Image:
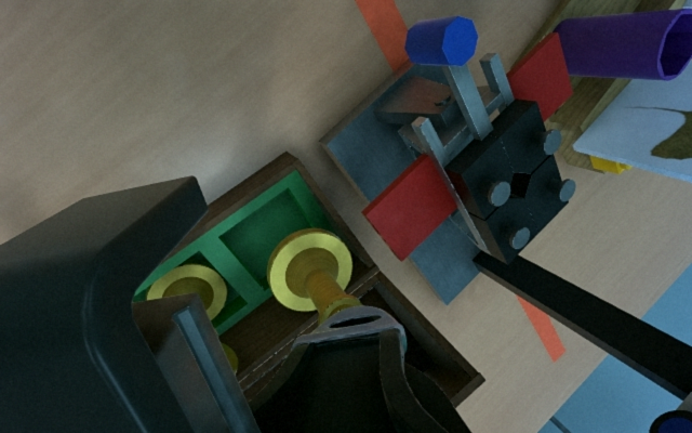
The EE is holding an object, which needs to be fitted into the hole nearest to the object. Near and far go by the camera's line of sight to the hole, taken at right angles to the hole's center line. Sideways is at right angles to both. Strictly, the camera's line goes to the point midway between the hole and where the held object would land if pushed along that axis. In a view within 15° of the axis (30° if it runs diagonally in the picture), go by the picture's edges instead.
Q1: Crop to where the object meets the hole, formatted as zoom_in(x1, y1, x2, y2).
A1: zoom_in(160, 150, 400, 390)
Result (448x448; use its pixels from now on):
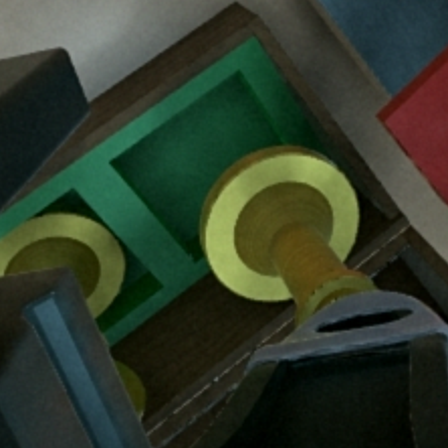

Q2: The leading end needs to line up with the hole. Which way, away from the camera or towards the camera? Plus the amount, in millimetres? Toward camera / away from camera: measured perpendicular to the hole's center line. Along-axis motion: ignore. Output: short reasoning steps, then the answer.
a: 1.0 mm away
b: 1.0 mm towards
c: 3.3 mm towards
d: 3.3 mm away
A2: Leading end at (278, 219), hole at (216, 169)
Gap along the axis ≈ 33.4 mm
Pushed straight in, it lands at (236, 167)
Its miss has a component of 9.8 px away from the camera
Scale that way ≈ 3.0 px/mm
Offset = 9.8 / 3.0 = 3.3 mm
=> c

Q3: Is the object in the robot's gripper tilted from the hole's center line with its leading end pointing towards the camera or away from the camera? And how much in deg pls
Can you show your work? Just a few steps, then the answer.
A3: If it were straight, the object would be seen about 36° from end-on
It's seen about 30° from end-on
Its rear end leans 36 - 30 = 6° towards the camera, so its leading end points away from the camera
=> 6° away

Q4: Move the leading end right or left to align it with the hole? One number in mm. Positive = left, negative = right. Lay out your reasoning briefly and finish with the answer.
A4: Leading end at (278, 219), hole at (216, 169)
Gap along the axis ≈ 33.4 mm
Pushed straight in, it lands at (236, 167)
Its miss has a component of 17.4 px right
Scale that way ≈ 3.51 px/mm
Offset = 17.4 / 3.51 = 5.0 mm
=> 5.0

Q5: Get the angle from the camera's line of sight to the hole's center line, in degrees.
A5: 30

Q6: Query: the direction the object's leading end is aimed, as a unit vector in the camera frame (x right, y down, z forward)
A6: [-0.36, -0.30, 0.88]

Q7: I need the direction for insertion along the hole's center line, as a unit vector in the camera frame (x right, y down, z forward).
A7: [-0.44, -0.35, 0.83]

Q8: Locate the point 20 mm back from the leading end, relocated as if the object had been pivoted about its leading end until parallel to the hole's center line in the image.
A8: (309, 259)
